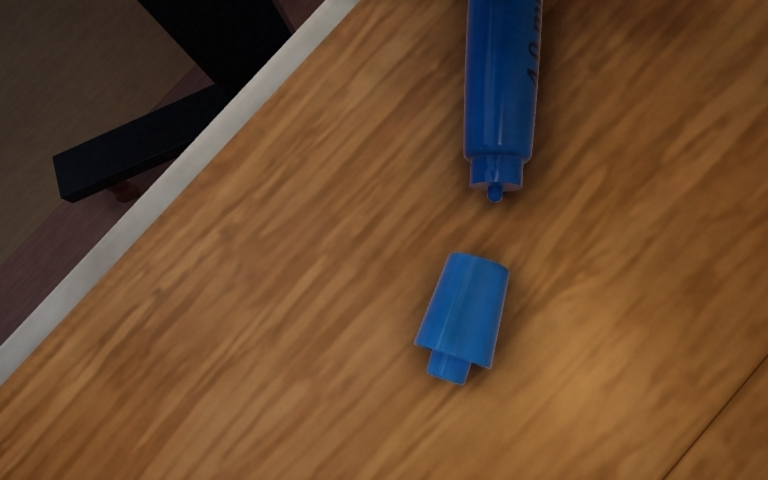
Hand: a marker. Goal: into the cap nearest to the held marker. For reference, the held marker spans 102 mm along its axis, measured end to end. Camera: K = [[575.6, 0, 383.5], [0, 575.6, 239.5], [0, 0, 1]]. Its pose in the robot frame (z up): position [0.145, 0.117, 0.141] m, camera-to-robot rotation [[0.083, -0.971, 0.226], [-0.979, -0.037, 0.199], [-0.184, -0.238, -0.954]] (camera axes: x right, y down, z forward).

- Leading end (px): (494, 202)
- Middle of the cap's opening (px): (479, 262)
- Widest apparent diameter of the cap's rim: 57 px
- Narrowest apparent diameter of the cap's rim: 10 px
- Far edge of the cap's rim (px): (478, 267)
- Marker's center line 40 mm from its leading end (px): (502, 40)
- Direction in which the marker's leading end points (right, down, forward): [-0.07, 0.99, -0.09]
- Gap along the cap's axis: 15 mm
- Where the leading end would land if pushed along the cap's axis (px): (476, 263)

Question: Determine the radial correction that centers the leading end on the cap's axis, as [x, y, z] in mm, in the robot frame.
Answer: [-0.2, -0.7, 2.1]

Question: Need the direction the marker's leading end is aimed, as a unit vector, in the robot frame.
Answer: [-0.99, 0.01, -0.14]

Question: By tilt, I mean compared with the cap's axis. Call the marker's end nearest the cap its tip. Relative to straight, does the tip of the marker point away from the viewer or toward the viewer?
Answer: away

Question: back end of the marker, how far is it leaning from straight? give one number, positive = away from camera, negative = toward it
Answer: -7.0°

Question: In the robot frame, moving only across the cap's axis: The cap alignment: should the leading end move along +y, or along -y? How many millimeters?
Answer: -y, 1 mm

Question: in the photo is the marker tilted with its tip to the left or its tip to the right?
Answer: right

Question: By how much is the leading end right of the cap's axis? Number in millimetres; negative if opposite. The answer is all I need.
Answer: -1
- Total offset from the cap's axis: 2 mm
